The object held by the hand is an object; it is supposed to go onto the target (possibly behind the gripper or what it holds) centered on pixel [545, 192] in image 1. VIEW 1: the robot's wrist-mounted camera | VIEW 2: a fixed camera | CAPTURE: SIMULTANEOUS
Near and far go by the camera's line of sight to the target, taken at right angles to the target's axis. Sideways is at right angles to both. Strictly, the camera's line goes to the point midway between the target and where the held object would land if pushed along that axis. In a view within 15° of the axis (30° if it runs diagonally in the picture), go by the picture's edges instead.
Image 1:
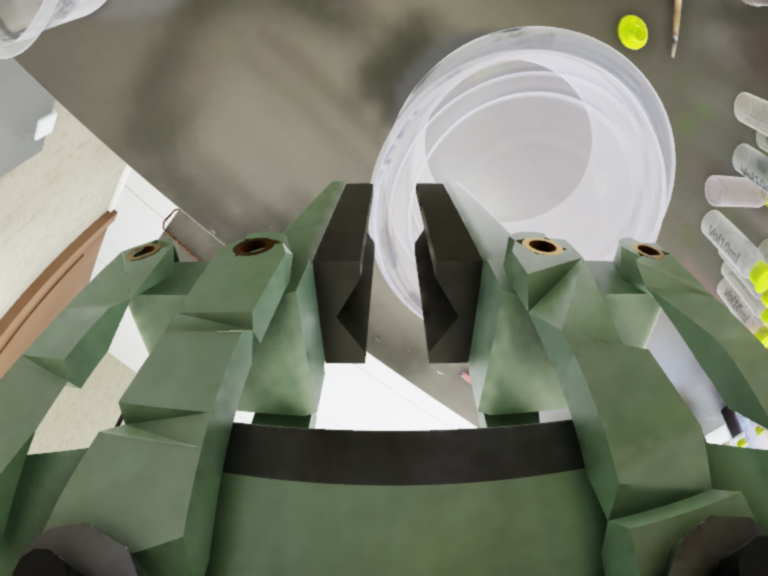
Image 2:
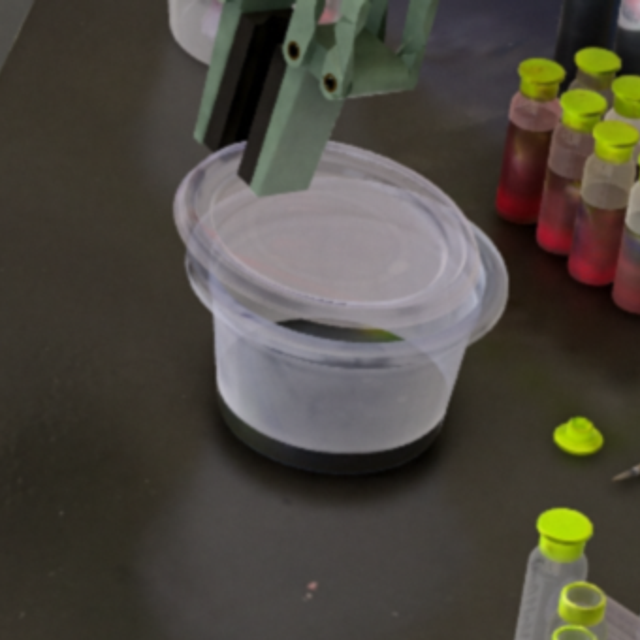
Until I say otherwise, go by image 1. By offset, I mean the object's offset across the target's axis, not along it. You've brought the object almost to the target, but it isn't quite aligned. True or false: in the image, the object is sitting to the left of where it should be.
True
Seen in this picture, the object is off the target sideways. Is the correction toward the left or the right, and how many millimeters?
Toward the right, 7.8 mm
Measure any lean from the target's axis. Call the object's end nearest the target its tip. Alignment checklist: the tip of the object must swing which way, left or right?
right
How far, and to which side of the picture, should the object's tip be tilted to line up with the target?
6° to the right
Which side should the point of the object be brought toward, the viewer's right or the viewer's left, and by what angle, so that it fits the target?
The viewer's right, 6°
